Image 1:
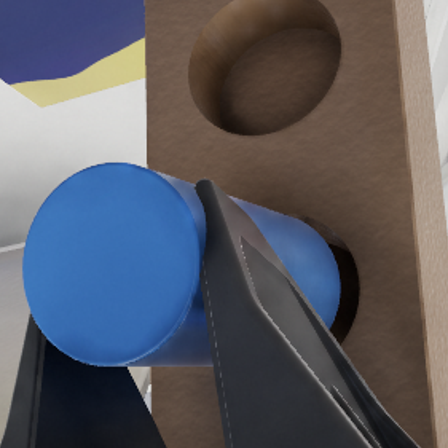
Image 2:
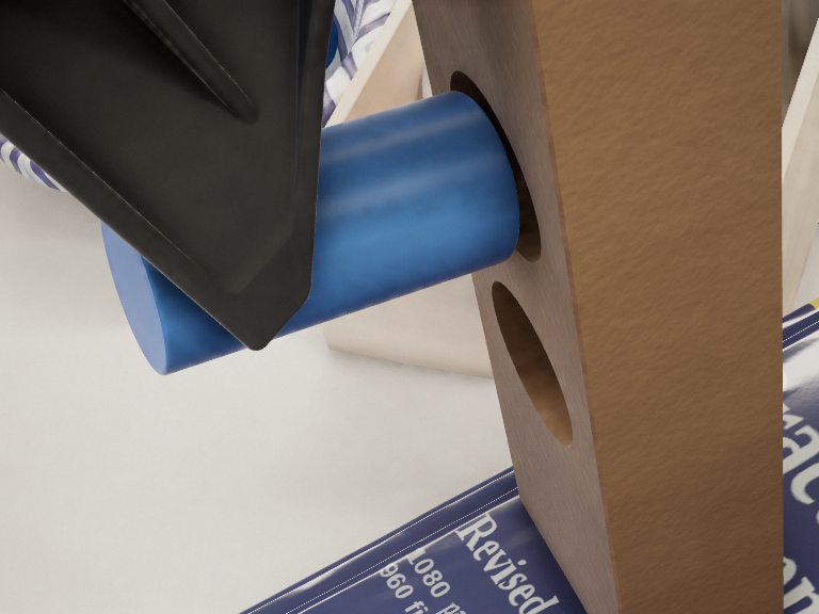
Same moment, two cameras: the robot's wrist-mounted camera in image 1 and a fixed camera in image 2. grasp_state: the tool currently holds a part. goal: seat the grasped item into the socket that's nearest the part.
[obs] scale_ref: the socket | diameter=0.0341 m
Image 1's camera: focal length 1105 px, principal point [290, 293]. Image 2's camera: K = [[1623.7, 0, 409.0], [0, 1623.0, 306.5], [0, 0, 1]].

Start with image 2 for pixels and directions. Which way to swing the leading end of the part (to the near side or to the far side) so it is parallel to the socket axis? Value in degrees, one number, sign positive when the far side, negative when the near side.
-11
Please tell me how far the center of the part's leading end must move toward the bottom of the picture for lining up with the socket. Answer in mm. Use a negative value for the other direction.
-0.2
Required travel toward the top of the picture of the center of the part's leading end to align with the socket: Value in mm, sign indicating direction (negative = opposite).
0.2
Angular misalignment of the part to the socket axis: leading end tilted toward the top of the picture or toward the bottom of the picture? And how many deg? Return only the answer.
5 degrees down
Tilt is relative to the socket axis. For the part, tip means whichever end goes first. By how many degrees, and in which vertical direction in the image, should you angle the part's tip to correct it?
5° up
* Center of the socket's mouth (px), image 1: [275, 295]
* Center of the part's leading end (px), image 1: [269, 289]
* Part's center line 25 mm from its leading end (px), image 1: [212, 280]
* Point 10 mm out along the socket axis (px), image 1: [257, 281]
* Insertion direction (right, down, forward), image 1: [0.32, 0.27, 0.91]
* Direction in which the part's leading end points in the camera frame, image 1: [0.37, 0.06, 0.93]
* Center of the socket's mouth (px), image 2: [494, 167]
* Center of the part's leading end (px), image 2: [476, 177]
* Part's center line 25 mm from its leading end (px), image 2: [338, 220]
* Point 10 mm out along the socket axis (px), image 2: [439, 191]
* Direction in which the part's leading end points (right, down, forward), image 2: [0.89, -0.30, 0.33]
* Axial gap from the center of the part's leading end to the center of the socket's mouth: 3.3 mm
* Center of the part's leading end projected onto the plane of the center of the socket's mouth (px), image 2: [495, 169]
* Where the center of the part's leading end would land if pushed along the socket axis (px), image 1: [274, 294]
